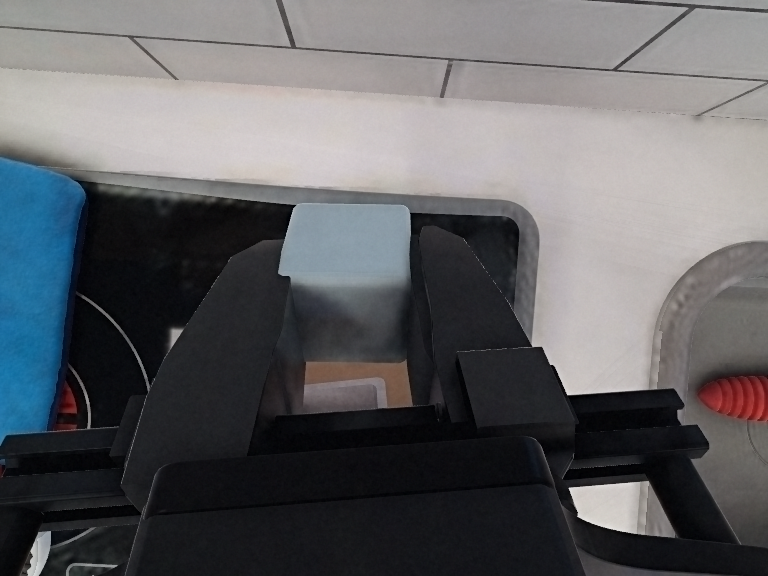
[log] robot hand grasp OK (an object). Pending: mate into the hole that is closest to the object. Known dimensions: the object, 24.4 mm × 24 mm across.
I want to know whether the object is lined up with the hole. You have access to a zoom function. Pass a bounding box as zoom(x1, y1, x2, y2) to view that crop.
zoom(170, 120, 580, 530)
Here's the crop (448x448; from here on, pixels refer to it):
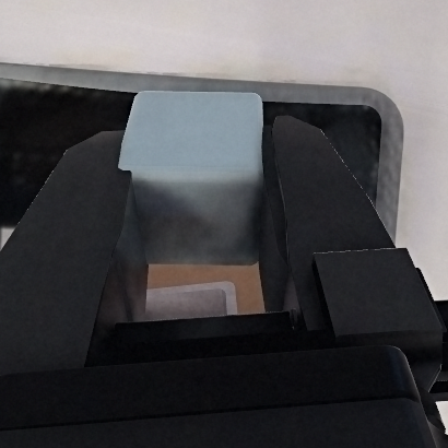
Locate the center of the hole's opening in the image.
[169, 334]
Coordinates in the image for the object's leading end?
[199, 221]
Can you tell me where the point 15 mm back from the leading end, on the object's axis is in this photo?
[195, 167]
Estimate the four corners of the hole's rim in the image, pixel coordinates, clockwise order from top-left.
[117, 299], [225, 287], [231, 377], [101, 391]
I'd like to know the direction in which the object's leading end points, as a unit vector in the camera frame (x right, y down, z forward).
[0.00, 0.72, 0.69]
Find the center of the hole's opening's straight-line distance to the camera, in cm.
13.1 cm
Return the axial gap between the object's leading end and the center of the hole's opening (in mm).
31.4 mm
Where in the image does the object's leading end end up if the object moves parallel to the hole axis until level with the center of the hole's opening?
[214, 328]
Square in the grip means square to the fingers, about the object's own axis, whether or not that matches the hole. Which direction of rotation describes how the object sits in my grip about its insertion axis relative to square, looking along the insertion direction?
Clockwise
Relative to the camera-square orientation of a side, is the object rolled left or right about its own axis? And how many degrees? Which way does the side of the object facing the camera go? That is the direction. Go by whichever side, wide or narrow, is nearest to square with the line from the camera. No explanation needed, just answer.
Left, 7°
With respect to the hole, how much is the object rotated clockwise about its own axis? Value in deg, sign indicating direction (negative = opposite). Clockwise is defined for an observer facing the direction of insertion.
5
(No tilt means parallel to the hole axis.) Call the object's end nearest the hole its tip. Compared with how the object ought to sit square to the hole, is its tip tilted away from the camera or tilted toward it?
Away from the camera
